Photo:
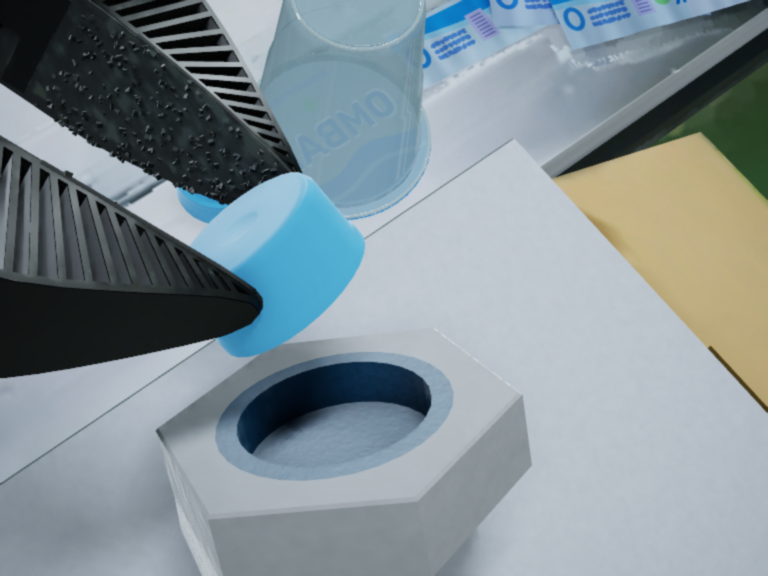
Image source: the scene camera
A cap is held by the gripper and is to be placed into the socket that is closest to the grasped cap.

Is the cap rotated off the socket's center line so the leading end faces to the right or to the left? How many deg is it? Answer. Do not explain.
Right, 26.8°
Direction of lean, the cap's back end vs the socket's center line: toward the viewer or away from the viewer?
Toward
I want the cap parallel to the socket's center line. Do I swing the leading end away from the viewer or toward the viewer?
Toward
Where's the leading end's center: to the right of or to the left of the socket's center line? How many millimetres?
Left, 3 mm
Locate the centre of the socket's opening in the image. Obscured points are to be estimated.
(333,410)
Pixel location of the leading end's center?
(292,290)
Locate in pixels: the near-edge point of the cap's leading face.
(302,330)
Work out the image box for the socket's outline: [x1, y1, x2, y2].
[236, 361, 430, 467]
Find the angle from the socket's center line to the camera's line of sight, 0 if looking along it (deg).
60.4°
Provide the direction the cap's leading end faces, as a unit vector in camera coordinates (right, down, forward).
[0.58, 0.69, 0.43]
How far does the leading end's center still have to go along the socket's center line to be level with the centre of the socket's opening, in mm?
26 mm
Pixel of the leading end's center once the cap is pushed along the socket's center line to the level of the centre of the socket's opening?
(319,410)
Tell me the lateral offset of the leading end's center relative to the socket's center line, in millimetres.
3 mm
